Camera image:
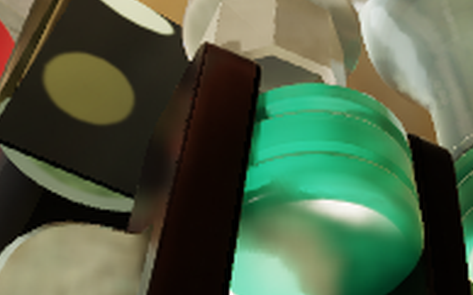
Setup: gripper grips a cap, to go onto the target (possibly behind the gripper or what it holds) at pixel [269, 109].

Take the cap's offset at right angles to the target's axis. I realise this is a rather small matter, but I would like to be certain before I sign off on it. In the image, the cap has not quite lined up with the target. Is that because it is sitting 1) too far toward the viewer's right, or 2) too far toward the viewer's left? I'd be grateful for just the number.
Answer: 1
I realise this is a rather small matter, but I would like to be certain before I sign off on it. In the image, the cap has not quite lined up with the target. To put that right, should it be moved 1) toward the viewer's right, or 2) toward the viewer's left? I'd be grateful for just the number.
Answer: 2
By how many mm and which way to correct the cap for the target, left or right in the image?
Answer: 5.9 mm left
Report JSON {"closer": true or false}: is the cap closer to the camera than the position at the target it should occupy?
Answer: {"closer": false}
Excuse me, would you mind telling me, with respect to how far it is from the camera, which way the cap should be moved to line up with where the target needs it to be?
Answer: Nearer the camera
